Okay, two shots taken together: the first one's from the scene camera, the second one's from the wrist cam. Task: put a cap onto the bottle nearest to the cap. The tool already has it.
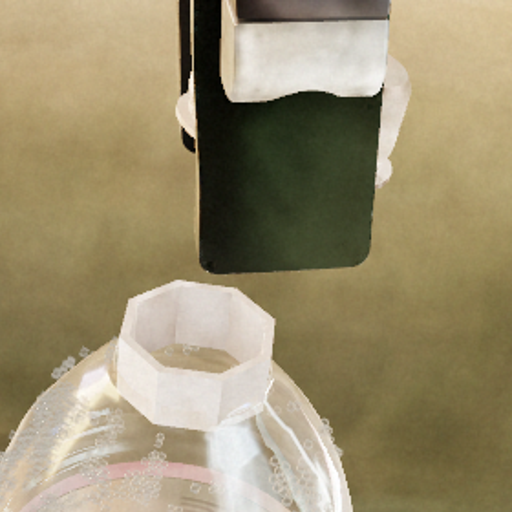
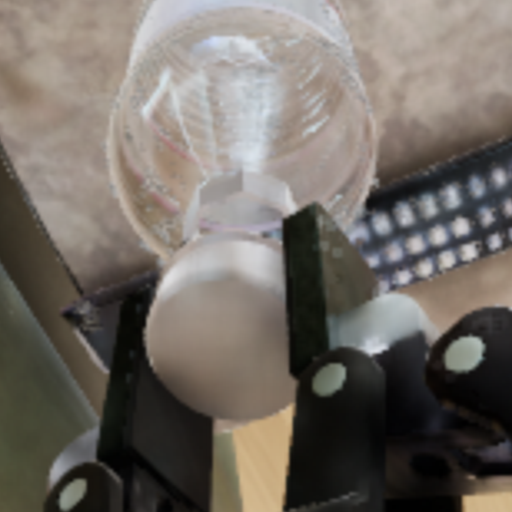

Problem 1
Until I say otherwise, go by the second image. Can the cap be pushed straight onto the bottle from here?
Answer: No. Swing the cap's tail end 13° right and 5° away from the camera, pivoting on its leading end. Move the cap 0.6 mm right and 9.1 mm away from the camera. Then guide it straight on.
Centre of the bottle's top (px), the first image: (199, 328)
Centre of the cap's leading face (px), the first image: (283, 142)
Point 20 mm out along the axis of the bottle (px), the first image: (211, 221)
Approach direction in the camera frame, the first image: [-0.16, 0.76, 0.63]
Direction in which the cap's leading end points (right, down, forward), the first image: [-0.31, 0.83, 0.47]
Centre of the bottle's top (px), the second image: (243, 244)
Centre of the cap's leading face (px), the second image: (242, 308)
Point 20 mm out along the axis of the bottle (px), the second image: (245, 299)
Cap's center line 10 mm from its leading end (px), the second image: (229, 339)
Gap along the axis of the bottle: 36.0 mm
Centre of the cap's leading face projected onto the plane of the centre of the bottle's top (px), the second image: (239, 205)
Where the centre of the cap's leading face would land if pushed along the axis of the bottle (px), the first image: (253, 346)

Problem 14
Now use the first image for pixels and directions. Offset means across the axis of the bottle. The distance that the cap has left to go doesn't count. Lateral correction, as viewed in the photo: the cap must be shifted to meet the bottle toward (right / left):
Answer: Left

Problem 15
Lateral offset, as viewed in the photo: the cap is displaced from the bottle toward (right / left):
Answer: Right
